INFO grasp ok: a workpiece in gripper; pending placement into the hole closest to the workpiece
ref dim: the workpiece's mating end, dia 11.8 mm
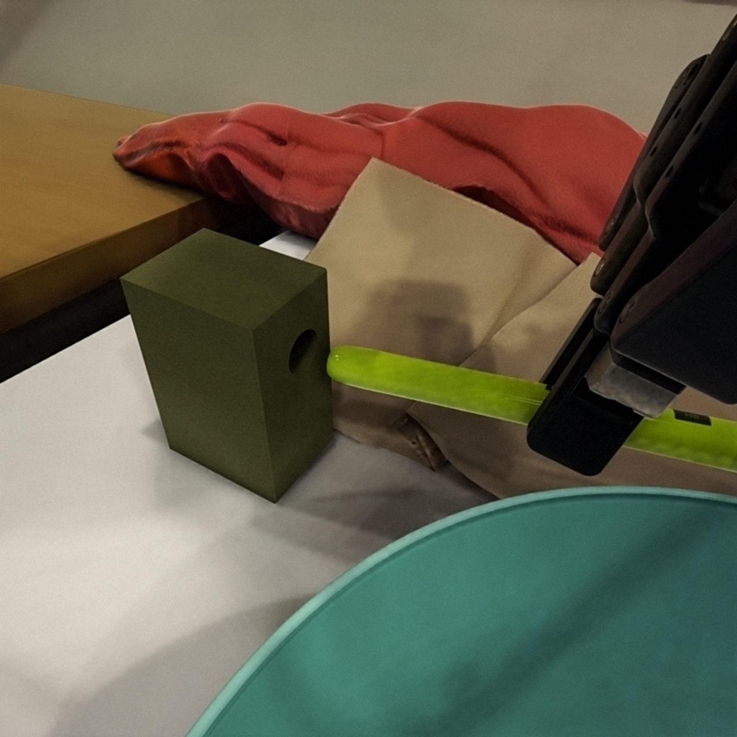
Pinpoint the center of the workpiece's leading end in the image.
(330, 361)
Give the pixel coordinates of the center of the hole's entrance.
(303, 352)
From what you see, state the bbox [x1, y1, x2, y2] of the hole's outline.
[288, 329, 317, 375]
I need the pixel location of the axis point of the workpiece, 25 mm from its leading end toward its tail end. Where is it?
(412, 378)
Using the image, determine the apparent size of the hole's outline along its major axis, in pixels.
49
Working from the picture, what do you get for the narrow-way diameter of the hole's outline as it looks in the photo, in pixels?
24
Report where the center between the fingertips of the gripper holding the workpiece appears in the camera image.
(558, 437)
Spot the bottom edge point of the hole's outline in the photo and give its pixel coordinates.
(294, 375)
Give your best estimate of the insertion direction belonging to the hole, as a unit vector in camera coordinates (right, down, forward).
[-0.86, -0.34, 0.39]
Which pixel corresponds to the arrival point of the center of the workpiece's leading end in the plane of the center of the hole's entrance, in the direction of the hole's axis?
(320, 357)
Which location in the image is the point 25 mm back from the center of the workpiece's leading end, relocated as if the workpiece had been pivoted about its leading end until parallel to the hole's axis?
(404, 390)
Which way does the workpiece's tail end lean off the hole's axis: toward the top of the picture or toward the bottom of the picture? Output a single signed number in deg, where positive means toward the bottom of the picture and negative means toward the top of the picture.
-9.6
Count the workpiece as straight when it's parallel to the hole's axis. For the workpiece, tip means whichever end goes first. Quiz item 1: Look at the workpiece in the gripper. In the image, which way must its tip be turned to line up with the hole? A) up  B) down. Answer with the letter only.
A
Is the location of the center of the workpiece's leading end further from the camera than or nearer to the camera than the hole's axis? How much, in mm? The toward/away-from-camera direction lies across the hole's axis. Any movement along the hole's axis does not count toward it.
10.3 mm further
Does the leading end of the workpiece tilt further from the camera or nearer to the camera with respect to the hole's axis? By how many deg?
11.1° nearer
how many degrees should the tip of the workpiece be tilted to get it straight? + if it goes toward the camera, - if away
-11.1°
